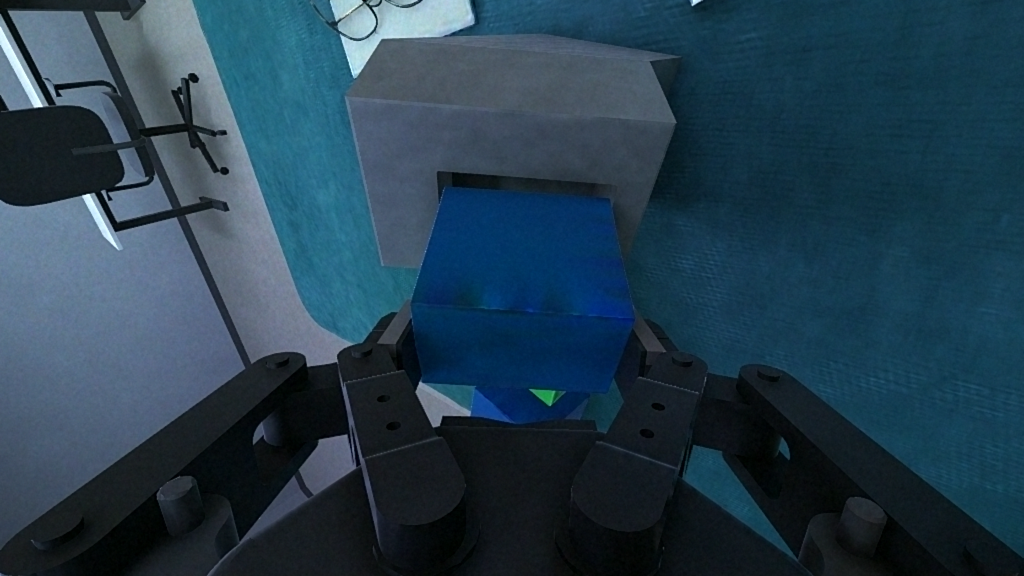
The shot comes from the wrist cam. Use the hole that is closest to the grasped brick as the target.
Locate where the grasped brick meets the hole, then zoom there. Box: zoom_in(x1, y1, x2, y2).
zoom_in(360, 130, 680, 450)
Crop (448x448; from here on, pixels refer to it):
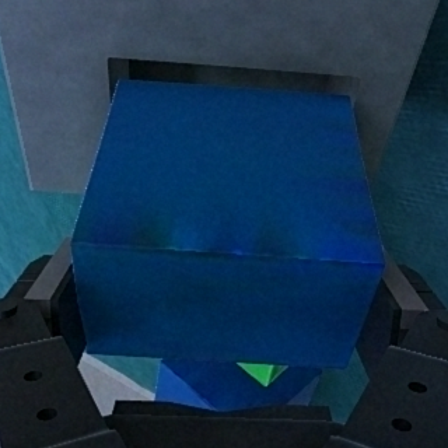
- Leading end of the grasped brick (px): [229, 142]
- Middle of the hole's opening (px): [228, 129]
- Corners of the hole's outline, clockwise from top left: [107, 57], [362, 76], [329, 190], [115, 174]
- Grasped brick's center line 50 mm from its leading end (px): [226, 271]
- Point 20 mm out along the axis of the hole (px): [227, 177]
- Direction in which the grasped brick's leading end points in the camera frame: [0.03, -0.69, 0.72]
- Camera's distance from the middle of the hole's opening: 18.2 cm
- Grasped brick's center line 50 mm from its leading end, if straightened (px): [225, 280]
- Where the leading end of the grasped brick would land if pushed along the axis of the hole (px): [229, 136]
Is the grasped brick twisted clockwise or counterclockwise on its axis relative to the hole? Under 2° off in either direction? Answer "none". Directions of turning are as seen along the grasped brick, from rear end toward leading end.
none
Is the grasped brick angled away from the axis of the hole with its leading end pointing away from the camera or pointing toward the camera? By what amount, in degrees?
Away, 4.1°
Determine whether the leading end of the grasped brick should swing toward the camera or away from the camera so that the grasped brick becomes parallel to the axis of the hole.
Toward
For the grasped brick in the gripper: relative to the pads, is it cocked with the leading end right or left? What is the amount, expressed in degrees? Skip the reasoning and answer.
Right, 0.2°
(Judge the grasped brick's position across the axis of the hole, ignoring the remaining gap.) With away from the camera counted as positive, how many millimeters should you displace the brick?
-2.6 mm
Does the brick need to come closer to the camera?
Yes.
